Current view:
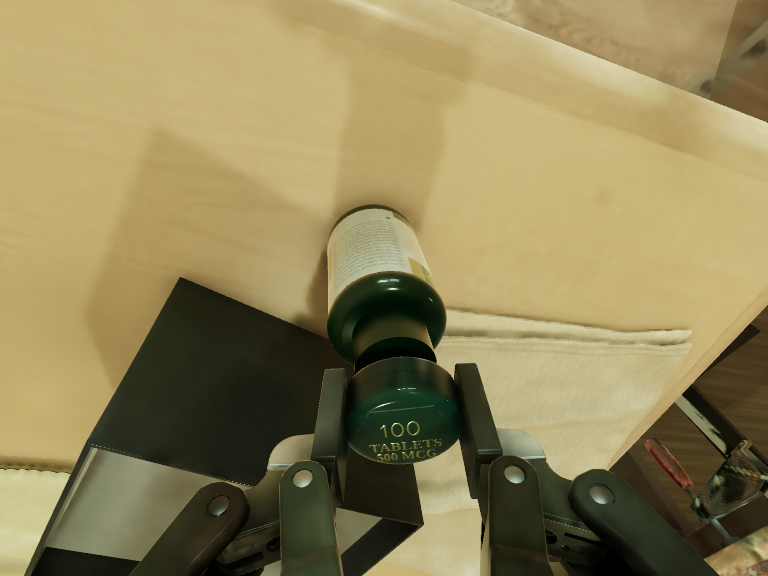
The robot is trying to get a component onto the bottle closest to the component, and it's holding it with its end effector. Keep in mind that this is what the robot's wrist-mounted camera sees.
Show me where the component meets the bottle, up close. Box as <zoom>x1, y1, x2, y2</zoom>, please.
<zoom>330, 280, 490, 440</zoom>
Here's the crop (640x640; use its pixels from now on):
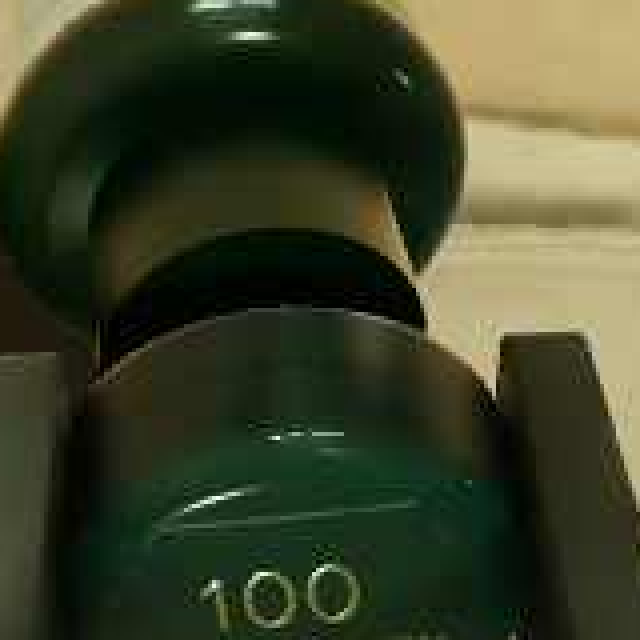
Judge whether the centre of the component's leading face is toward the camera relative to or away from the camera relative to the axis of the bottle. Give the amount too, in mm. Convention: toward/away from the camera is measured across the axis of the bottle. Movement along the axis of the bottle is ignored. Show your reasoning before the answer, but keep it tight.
Leading end at (282, 459), bottle at (264, 355)
Gap along the axis ≈ 9.9 mm
Pushed straight on, it lands at (266, 377)
Its miss has a component of 22.6 px away from the camera
Scale that way ≈ 7.61 px/mm
Offset = 22.6 / 7.61 = 3.0 mm
=> away, 3.0 mm
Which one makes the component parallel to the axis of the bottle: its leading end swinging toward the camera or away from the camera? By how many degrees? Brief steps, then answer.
Leading end at (282, 459)
10 mm back along its center line: (291, 555)
If it were straight, that would be at (300, 552)
The difference has a component of 1.9 px away from the camera
At about 7.7 px/mm, that's 1.9 / 7.7 = 0.2 mm
Its back end leans asin(0.2 / 10) = 1° that way, so its leading end points toward the camera
=> away, 1°
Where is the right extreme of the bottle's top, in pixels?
(428, 322)
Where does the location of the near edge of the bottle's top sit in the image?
(239, 230)
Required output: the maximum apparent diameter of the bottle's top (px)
333 px
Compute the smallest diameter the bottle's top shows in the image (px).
236 px
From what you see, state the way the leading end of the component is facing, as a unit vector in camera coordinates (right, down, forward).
[-0.04, -0.58, 0.81]
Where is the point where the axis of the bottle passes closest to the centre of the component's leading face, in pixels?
(280, 436)
